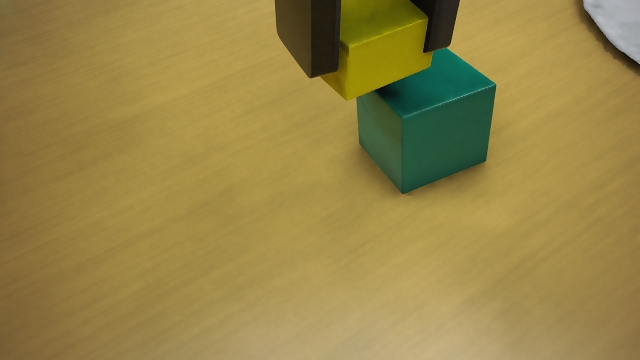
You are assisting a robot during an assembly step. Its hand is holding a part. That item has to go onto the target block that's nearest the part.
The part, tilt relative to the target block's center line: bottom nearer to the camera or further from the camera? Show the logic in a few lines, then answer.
If it were straight, the part would be seen about 60° from end-on
It's seen about 56° from end-on
Its upper end leans 60 - 56 = 4° nearer to the camera, so its bottom points further from the camera
So: Further
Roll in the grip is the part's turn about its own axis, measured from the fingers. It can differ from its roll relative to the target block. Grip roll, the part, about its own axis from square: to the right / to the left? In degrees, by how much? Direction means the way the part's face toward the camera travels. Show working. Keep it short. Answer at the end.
Across its bottom, its midline runs from (315, 74) to (398, 43)
Square in the fingers, that would run from (312, 70) to (402, 47)
So it's rolled about 9° to the right
So: 9° right
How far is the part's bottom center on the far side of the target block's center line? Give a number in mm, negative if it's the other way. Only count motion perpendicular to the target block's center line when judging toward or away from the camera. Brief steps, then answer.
Bottom at (358, 58), target block at (422, 76)
Gap along the axis ≈ 12.3 mm
Pushed straight on, it lands at (360, 99)
Its miss has a component of 20.9 px nearer to the camera
Scale that way ≈ 2.03 px/mm
Offset = 20.9 / 2.03 = 10.3 mm
So: -10.3
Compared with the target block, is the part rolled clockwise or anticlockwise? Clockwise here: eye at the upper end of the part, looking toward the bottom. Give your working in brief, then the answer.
Across its bottom, its midline runs from (315, 74) to (398, 43)
Matched to the target block, that would run from (312, 70) to (402, 47)
So it's rolled about 9° anticlockwise
So: Anticlockwise
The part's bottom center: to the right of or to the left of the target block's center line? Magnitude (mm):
16.8 mm left
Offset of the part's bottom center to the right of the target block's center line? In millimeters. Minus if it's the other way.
-16.8
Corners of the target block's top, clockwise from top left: (352, 70), (440, 41), (498, 83), (402, 118)
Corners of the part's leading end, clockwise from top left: (288, 49), (368, 21), (431, 67), (346, 102)
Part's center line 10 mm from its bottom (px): (360, 23)
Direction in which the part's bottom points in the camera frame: [0.00, 0.70, 0.72]
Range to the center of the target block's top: 15.9 cm
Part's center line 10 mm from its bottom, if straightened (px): (356, 21)
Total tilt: 7°
